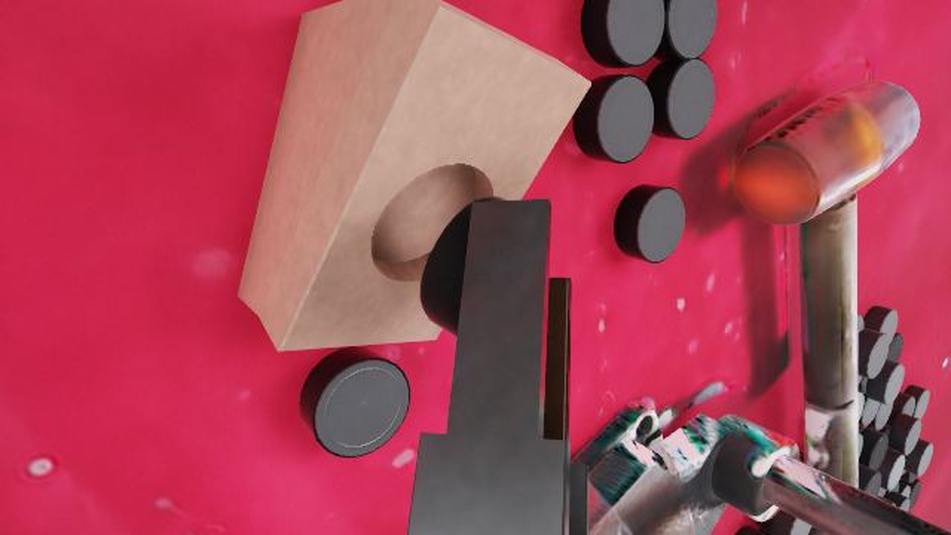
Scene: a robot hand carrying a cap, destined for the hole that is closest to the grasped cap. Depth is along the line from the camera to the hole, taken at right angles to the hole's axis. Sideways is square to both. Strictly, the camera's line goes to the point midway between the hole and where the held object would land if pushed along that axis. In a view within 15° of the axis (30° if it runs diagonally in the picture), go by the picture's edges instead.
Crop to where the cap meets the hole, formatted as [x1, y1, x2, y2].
[320, 90, 580, 350]
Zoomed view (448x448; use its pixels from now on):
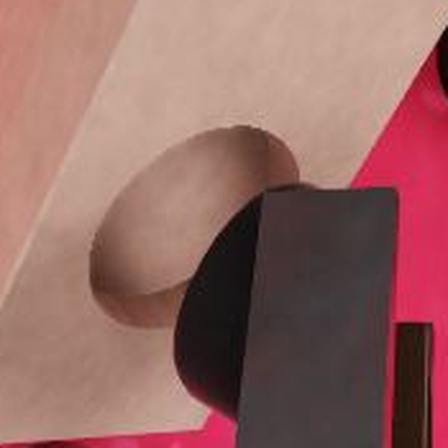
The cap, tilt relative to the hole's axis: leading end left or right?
left
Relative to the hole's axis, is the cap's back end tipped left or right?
right
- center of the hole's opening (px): [199, 233]
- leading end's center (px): [249, 288]
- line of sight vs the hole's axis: 51°
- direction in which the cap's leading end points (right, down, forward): [-0.79, -0.45, 0.42]
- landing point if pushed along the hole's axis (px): [199, 232]
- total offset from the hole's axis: 0.2 mm
